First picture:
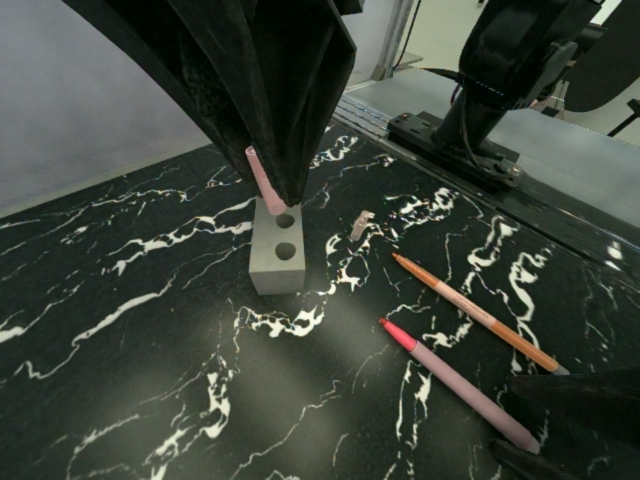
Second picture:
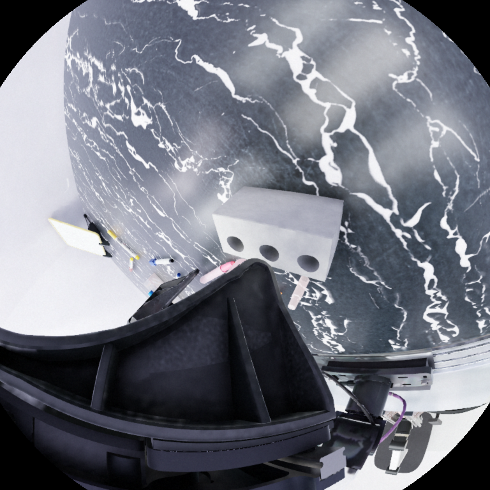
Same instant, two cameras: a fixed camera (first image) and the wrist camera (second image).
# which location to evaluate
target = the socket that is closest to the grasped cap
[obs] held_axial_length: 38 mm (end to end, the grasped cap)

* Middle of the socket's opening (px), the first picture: (285, 220)
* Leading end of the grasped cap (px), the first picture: (277, 209)
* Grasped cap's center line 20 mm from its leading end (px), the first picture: (268, 181)
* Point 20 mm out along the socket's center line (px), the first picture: (284, 201)
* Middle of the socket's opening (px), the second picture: (269, 253)
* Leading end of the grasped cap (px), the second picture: (244, 266)
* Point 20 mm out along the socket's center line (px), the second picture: (254, 275)
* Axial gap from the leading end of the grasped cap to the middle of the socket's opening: 19.5 mm
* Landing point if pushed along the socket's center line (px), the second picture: (259, 245)
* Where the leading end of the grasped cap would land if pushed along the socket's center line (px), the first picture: (279, 227)

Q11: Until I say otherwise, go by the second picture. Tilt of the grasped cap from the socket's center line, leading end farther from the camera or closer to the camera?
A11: Farther

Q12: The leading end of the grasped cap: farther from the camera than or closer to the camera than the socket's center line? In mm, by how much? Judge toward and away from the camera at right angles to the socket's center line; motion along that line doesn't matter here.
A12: Closer, 0.5 mm

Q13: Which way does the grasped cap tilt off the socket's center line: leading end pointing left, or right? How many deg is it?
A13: Left, 2 degrees

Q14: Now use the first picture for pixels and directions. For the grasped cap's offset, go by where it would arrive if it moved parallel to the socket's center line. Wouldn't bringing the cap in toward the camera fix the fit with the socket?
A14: No
